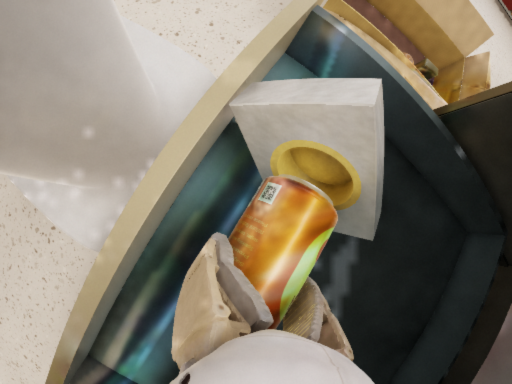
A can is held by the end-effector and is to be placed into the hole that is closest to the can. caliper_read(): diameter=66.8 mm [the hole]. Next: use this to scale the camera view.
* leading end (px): (305, 191)
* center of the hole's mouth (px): (313, 179)
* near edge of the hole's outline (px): (326, 153)
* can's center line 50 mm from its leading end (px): (273, 247)
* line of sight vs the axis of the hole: 51.7 deg
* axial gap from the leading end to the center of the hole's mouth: 14.5 mm
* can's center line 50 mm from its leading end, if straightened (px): (277, 244)
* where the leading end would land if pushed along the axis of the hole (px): (312, 178)
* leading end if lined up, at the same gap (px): (307, 192)
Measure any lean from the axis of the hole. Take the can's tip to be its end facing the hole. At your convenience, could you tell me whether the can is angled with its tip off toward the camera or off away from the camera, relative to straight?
Toward
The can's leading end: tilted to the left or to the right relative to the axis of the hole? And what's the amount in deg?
right, 1.4 deg
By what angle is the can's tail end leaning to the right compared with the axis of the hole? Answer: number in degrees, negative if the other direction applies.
-1.4
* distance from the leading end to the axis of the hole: 1.6 mm
